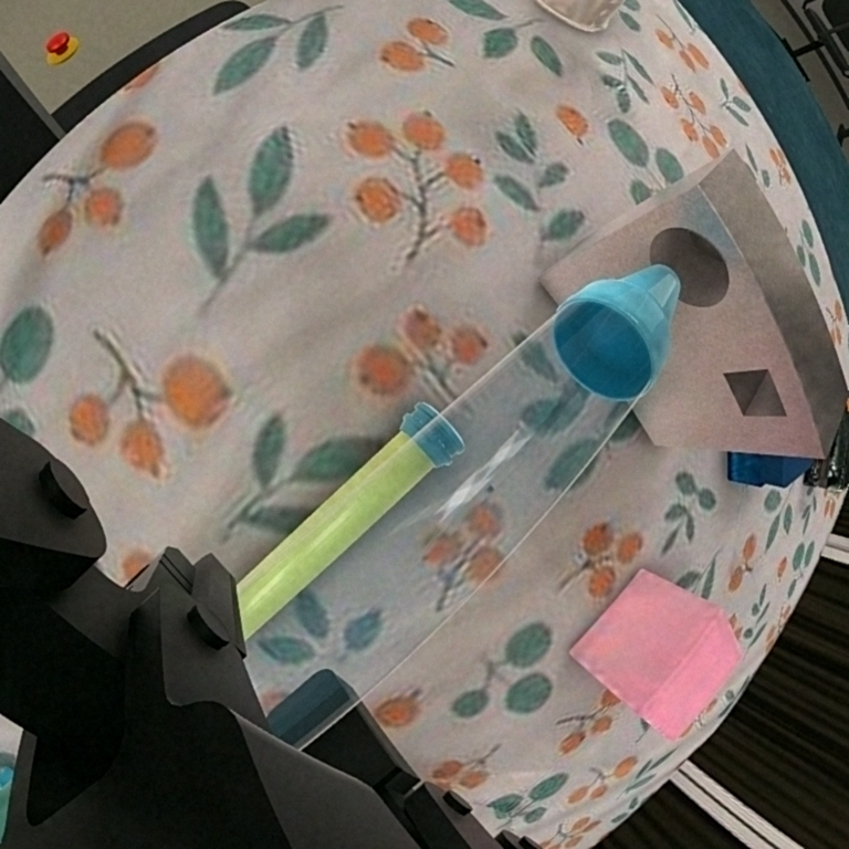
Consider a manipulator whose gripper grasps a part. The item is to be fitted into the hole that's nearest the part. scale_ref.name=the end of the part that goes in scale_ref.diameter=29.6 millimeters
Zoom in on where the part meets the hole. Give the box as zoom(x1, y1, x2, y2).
zoom(370, 130, 770, 530)
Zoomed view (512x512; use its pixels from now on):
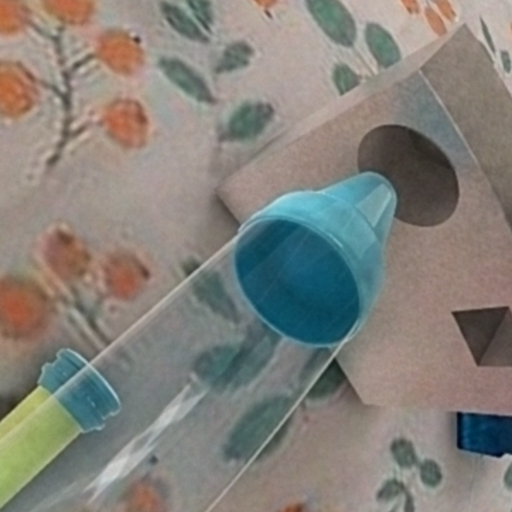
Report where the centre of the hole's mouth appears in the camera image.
(406, 177)
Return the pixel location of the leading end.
(375, 193)
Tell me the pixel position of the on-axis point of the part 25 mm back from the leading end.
(336, 237)
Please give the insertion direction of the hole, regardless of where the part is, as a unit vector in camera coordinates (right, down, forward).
[0.72, -0.67, 0.16]
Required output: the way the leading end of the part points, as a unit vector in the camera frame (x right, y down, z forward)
[0.71, -0.61, 0.36]
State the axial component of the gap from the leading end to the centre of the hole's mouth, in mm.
13.4
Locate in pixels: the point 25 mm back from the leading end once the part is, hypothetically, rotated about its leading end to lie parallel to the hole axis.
(326, 249)
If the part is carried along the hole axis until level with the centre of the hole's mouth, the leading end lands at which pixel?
(396, 168)
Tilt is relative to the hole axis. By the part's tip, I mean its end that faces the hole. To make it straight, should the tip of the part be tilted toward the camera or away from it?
The tip should be tilted 12° toward the camera.
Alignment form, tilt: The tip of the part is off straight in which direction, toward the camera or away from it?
The tip is off straight by 12° away from the camera.
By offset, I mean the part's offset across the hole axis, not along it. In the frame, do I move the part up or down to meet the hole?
down
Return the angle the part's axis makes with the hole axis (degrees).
12
